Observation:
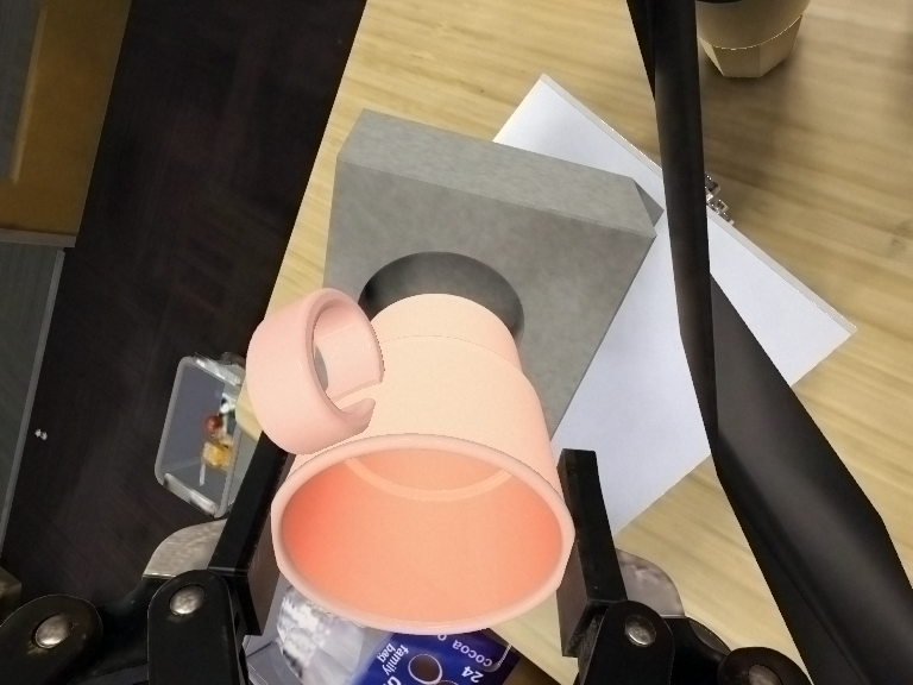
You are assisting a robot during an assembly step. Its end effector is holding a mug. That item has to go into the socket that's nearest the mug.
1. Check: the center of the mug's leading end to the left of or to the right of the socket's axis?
right
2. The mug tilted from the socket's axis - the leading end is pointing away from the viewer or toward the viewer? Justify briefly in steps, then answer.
If it were straight, the mug would be seen about 41° from end-on
It's seen about 36° from end-on
Its back end leans 41 - 36 = 5° toward the viewer, so its leading end points away from the viewer
=> away
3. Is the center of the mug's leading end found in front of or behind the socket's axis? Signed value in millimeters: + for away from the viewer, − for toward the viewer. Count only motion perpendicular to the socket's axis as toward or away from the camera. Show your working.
Leading end at (438, 359), socket at (440, 325)
Gap along the axis ≈ 10.3 mm
Pushed straight in, it lands at (440, 338)
Its miss has a component of 12.9 px away from the viewer
Scale that way ≈ 2.56 px/mm
Offset = 12.9 / 2.56 = 5.0 mm
=> 5.0
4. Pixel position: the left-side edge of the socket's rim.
(356, 314)
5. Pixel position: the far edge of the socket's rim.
(432, 385)
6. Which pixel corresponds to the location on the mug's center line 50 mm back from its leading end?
(426, 490)
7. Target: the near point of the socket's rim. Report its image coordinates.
(448, 252)
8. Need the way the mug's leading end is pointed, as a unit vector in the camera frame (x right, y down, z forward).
[0.03, -0.57, 0.82]
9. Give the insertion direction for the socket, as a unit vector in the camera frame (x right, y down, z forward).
[0.05, -0.63, 0.78]
